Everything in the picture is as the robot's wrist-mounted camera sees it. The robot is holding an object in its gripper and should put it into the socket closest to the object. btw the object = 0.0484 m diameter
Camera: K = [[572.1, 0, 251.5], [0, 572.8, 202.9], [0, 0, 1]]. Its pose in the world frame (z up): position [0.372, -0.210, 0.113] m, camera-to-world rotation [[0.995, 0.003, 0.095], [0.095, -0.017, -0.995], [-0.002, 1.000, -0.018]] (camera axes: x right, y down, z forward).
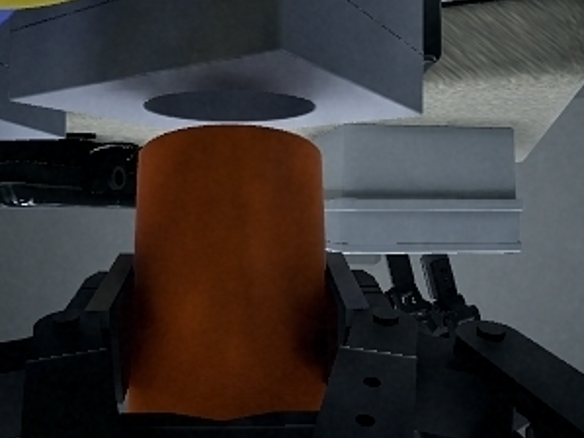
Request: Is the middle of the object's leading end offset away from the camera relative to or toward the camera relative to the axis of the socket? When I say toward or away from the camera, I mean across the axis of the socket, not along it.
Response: toward
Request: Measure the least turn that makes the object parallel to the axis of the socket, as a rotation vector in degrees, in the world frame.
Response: [14, 1, 0]
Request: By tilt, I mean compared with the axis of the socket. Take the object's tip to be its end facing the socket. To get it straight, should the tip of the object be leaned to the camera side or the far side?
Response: Lean it 14° to the camera side.
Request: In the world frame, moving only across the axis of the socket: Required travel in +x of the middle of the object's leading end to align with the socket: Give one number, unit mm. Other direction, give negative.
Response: +1.1
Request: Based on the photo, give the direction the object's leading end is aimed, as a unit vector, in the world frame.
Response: [0.01, -0.24, -0.97]
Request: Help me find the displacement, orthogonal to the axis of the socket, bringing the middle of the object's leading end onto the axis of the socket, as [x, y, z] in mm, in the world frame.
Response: [1.1, -23.3, 0.0]
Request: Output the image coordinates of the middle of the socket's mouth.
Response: (230, 108)
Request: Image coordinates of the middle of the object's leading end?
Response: (230, 158)
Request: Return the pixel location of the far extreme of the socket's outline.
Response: (230, 122)
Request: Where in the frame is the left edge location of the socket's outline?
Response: (143, 108)
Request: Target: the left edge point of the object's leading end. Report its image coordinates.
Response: (139, 158)
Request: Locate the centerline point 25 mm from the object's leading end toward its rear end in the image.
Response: (230, 251)
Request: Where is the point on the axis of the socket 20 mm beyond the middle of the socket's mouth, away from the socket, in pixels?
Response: (229, 173)
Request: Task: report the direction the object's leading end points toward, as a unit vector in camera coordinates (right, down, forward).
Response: [-0.01, -0.97, 0.26]
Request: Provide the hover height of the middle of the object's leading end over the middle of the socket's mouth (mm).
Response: 17.6
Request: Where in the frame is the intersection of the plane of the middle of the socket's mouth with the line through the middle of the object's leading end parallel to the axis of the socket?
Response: (230, 92)
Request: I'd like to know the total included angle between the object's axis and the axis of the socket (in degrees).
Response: 14
